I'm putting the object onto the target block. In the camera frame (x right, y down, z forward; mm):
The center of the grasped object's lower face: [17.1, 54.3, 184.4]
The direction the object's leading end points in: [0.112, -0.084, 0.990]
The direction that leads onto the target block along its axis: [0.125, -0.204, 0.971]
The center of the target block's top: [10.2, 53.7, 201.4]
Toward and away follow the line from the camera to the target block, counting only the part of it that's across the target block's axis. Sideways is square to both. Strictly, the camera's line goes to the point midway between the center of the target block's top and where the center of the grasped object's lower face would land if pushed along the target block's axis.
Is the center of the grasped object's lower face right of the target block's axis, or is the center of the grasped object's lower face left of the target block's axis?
Right
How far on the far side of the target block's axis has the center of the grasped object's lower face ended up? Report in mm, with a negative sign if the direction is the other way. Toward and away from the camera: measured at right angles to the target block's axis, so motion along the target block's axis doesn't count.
-3.8
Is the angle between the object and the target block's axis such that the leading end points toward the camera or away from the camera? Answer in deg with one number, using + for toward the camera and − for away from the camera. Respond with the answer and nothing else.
-7.0
